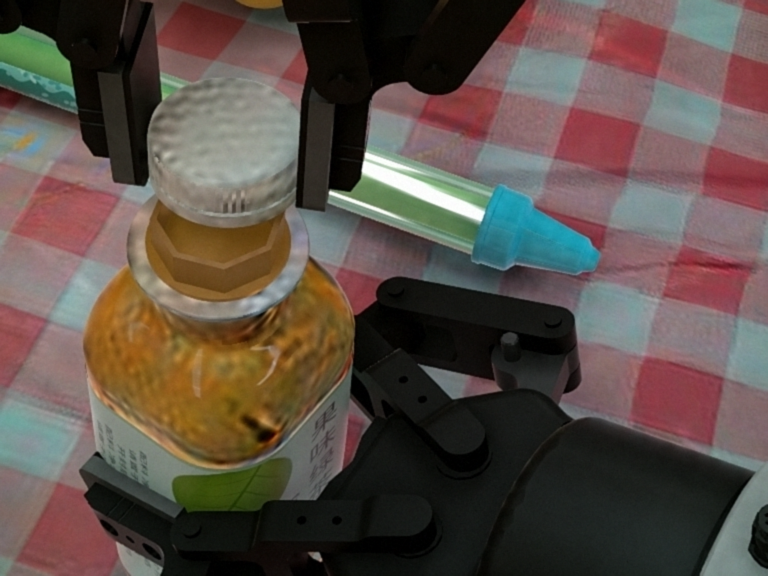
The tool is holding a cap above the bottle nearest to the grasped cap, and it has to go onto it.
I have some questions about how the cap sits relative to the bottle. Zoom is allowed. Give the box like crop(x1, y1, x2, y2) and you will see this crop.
crop(100, 30, 420, 350)
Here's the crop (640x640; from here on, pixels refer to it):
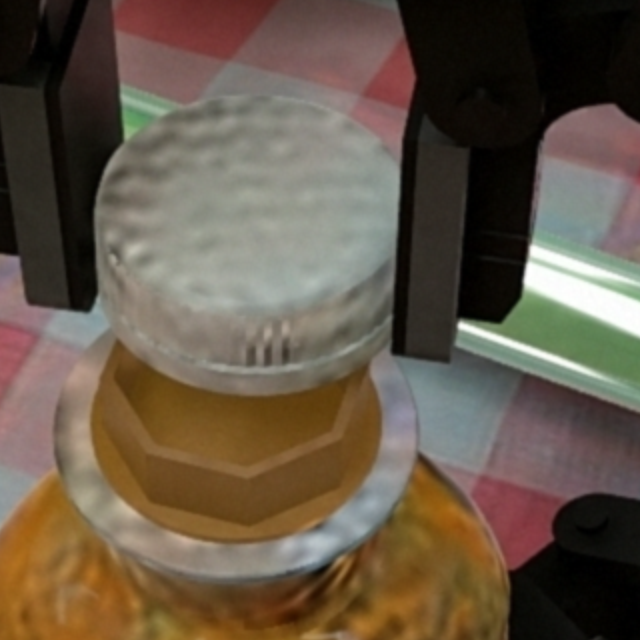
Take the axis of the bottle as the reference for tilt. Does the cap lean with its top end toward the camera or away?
away
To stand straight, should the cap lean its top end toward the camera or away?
toward
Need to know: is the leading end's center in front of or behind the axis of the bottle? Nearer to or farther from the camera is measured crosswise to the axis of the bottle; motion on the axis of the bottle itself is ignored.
behind
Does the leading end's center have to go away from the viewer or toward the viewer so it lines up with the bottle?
toward
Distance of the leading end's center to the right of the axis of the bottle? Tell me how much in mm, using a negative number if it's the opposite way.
2.5
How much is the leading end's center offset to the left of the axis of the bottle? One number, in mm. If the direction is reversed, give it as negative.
-2.5
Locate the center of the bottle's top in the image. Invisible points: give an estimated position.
(235,368)
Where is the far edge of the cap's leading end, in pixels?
(253,173)
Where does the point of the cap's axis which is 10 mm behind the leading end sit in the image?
(255,218)
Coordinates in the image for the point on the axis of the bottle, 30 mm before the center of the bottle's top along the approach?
(230,189)
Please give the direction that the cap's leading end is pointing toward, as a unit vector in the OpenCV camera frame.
[-0.08, 0.64, 0.76]
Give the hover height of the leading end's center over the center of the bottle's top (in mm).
2.2
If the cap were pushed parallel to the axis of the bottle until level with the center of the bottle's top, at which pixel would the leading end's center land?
(256,293)
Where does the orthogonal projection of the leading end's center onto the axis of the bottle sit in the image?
(235,356)
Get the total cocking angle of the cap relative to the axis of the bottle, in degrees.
4.8
